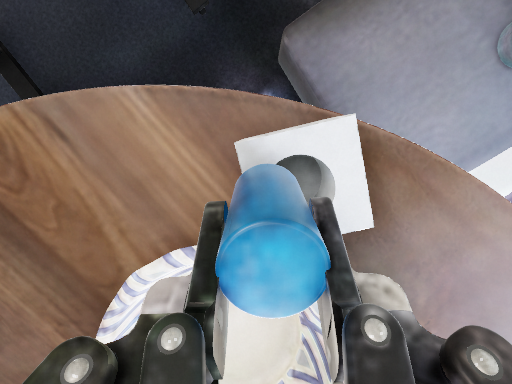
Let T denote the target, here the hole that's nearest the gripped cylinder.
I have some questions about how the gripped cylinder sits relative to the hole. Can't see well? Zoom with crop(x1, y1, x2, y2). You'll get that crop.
crop(150, 100, 380, 330)
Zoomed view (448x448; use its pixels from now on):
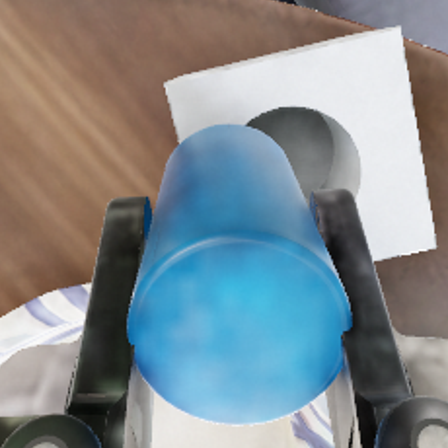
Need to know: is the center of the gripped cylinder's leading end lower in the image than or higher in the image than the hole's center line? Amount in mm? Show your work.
Leading end at [227, 185], hole at [291, 175]
Gap along the axis ≈ 5.0 mm
Pushed straight in, it lands at [227, 180]
Its miss has a component of 5.6 px toward the bottom of the picture
Scale that way ≈ 4.2 px/mm
Offset = 5.6 / 4.2 = 1.3 mm
Answer: 1.3 mm lower
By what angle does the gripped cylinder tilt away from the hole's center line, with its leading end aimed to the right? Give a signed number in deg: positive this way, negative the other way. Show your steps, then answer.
Leading end at [227, 185]
50 mm back along its center line: [236, 297]
If it were straight, that would be at [231, 260]
The difference has a component of 5.3 px to the right
At about 7.01 px/mm, that's 5.3 / 7.01 = 0.8 mm
Its tail end leans asin(0.8 / 50) = 1° that way, so its leading end points to the left
Answer: -1
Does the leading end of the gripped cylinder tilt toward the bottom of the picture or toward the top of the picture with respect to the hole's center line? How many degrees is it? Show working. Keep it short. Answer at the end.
Leading end at [227, 185]
50 mm back along its center line: [236, 297]
If it were straight, that would be at [231, 260]
The difference has a component of 38.2 px toward the bottom of the picture
At about 6.62 px/mm, that's 38.2 / 6.62 = 5.8 mm
Its tail end leans asin(5.8 / 50) = 7° that way, so its leading end points toward the top of the picture
Answer: 7° up
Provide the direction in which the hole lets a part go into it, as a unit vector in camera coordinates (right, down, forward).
[0.02, -0.20, 0.98]
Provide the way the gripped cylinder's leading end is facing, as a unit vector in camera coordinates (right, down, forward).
[0.01, -0.31, 0.95]
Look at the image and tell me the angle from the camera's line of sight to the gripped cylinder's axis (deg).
19
